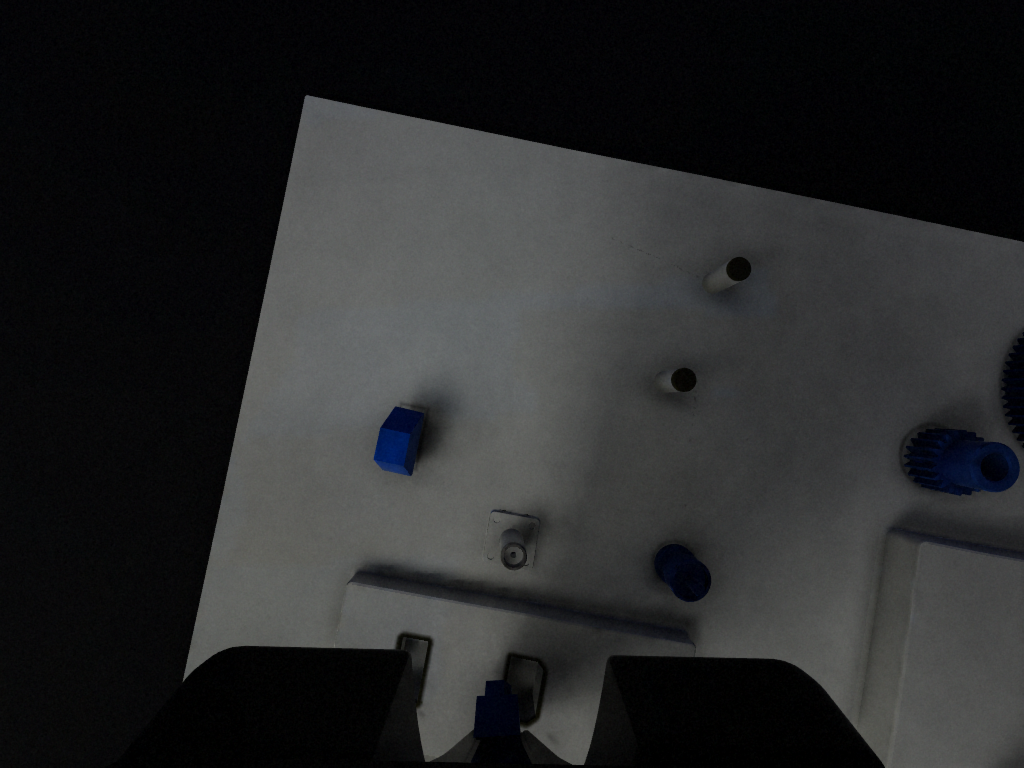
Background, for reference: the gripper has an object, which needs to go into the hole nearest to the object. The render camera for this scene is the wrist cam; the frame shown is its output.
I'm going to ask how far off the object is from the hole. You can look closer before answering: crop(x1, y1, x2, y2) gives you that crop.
crop(410, 578, 600, 768)
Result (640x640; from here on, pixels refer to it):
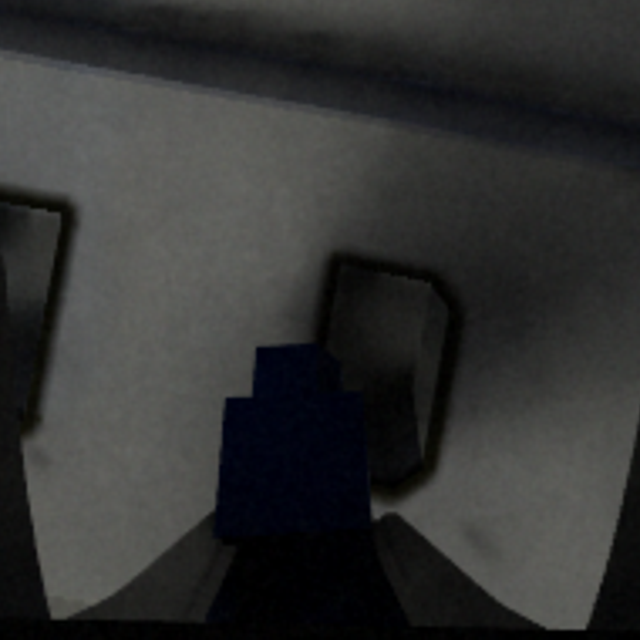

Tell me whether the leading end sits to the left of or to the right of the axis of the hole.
Left

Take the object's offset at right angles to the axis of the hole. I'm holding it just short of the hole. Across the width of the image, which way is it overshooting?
To the left.

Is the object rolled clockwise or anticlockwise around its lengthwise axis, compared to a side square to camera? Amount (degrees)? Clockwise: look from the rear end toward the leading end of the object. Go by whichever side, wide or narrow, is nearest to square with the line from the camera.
Anticlockwise, 4°

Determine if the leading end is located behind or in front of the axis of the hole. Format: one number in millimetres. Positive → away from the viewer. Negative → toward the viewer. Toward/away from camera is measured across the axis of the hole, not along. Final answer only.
1.2

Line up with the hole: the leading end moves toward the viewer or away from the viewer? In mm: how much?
Toward, 1.2 mm

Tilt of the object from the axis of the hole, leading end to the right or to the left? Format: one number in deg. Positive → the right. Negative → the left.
0

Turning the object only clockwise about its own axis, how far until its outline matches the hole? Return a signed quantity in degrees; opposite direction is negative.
14

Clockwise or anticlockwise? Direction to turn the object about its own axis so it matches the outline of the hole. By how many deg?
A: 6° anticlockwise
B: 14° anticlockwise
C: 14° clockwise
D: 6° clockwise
C
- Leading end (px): (303, 433)
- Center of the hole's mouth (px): (379, 379)
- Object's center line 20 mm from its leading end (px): (300, 609)
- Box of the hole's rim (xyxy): [307, 269, 448, 486]
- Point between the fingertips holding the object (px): (296, 562)
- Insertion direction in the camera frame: [-0.02, 0.03, 1.00]
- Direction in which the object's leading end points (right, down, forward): [-0.02, 0.02, 1.00]

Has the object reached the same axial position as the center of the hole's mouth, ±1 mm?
No
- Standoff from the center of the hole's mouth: 5.3 mm
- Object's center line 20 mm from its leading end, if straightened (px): (302, 606)
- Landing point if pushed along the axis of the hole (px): (303, 395)
